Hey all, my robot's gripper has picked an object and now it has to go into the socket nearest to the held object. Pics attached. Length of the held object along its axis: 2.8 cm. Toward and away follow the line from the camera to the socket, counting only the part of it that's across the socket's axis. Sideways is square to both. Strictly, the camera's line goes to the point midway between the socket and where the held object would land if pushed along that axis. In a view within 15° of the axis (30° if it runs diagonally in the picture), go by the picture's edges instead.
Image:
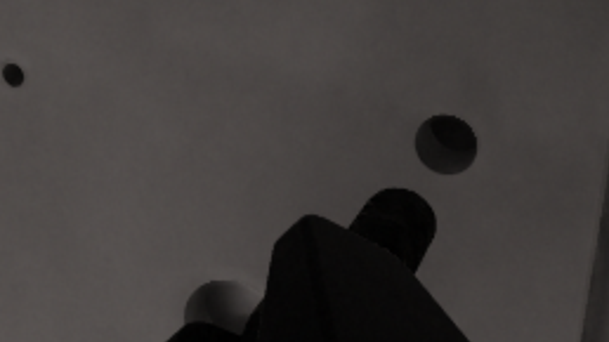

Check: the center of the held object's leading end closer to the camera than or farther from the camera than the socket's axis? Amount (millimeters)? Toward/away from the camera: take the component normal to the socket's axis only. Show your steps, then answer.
Leading end at (400, 220), socket at (445, 145)
Gap along the axis ≈ 32.9 mm
Pushed straight in, it lands at (461, 120)
Its miss has a component of 28.9 px closer to the camera
Scale that way ≈ 6.52 px/mm
Offset = 28.9 / 6.52 = 4.4 mm
Answer: Closer, 4.4 mm
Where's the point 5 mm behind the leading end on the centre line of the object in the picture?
(387, 240)
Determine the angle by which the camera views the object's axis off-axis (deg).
29°
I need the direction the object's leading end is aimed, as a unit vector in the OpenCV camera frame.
[0.25, -0.33, 0.91]
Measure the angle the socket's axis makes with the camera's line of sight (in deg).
24°
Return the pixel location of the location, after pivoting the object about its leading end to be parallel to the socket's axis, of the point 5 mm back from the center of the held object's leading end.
(387, 240)
